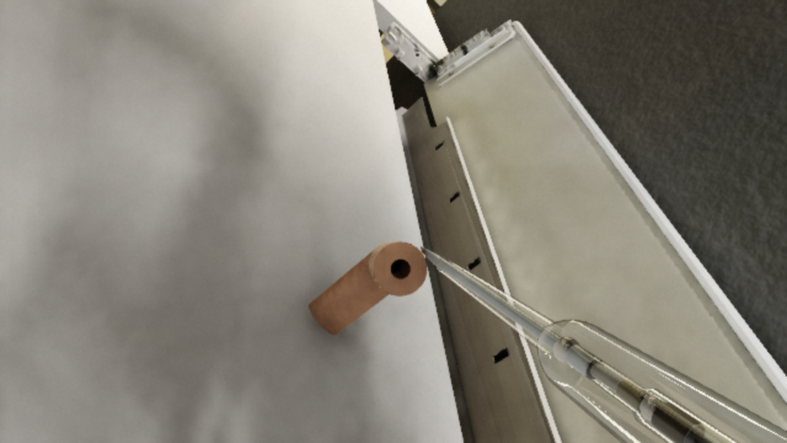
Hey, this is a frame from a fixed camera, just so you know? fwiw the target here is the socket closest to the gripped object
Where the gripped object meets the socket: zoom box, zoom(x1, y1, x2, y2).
zoom(340, 200, 470, 330)
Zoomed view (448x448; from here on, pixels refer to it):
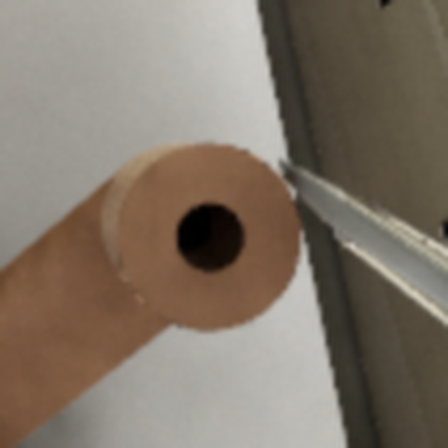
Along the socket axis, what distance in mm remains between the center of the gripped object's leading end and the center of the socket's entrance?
Can't tell exactly from nearly end-on: about 0 to 9 mm. A look from the side would help.
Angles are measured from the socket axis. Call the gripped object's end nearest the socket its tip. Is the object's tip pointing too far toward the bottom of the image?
No
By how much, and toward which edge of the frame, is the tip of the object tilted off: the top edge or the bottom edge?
17° toward the top edge
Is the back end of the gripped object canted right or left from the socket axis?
right
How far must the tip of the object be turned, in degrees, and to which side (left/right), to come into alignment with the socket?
18 degrees, right
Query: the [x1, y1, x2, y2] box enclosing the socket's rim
[176, 203, 244, 271]
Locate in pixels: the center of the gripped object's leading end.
(284, 171)
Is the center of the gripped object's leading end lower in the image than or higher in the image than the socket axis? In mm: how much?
6 mm higher
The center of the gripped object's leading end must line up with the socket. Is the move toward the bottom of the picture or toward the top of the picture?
down
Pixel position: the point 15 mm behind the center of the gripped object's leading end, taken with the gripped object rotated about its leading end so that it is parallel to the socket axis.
(310, 174)
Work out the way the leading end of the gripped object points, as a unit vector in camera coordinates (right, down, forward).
[-0.39, -0.25, 0.89]
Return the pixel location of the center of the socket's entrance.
(210, 237)
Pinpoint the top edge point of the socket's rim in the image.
(210, 202)
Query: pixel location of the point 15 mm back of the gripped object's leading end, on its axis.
(364, 227)
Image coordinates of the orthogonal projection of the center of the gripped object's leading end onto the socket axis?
(212, 238)
